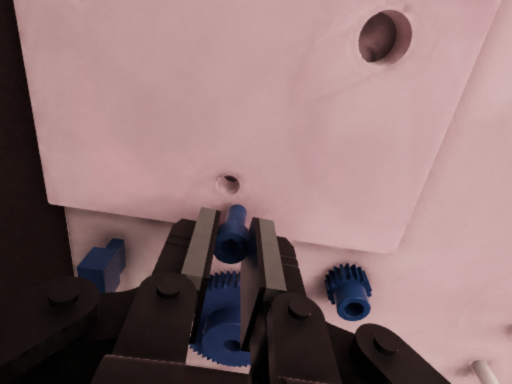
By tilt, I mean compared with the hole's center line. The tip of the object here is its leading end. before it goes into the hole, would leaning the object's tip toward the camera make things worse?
no

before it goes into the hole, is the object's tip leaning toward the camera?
no

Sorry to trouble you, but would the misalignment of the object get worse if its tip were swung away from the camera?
Yes

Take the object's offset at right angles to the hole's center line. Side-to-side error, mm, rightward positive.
6.0 mm

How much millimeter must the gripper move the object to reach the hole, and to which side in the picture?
6.0 mm to the left

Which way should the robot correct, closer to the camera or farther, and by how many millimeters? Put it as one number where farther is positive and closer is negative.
-9.1 mm
